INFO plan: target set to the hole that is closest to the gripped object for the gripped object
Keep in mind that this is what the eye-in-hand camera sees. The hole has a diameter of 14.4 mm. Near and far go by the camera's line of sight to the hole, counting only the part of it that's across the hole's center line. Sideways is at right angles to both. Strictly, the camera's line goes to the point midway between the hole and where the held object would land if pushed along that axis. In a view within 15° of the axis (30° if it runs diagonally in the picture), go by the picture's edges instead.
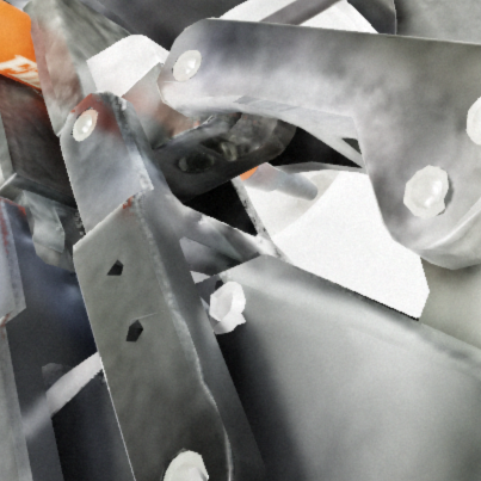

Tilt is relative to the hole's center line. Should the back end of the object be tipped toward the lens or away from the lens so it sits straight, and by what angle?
Away from the lens, 5°
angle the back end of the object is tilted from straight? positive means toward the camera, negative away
+5°
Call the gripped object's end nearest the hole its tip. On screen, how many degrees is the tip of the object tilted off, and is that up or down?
3°, up
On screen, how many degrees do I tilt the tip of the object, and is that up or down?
3°, down
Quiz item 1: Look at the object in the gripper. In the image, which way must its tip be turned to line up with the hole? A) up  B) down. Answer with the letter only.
B
